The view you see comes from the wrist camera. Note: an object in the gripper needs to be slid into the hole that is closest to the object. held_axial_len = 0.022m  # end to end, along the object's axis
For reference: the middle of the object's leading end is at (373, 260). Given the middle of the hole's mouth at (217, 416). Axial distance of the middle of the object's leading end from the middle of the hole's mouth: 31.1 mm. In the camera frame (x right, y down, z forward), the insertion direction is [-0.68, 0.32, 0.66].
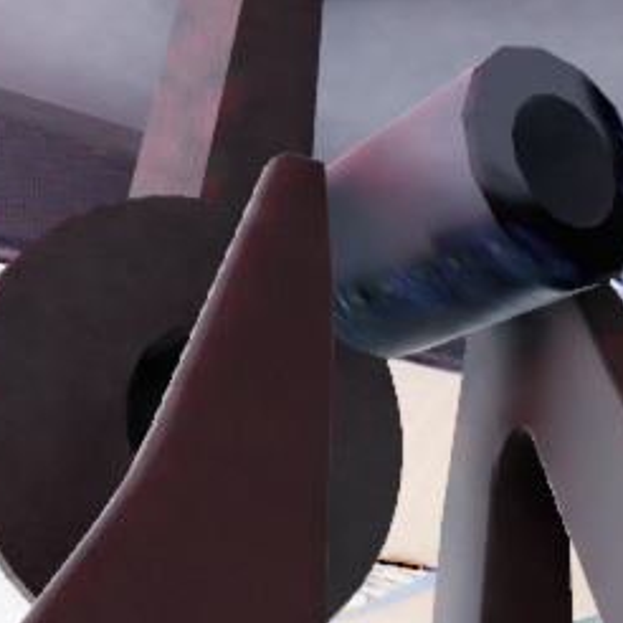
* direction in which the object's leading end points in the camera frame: [-0.64, 0.29, 0.72]
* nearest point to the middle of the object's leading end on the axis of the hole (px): (412, 327)
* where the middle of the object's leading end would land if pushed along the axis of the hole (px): (186, 363)

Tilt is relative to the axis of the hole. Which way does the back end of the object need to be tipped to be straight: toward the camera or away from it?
The back end needs to be tipped away from the camera.

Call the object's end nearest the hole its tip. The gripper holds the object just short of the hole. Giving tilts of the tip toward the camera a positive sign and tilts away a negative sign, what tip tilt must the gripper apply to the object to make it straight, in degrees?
+4°

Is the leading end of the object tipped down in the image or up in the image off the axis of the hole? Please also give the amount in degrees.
0°
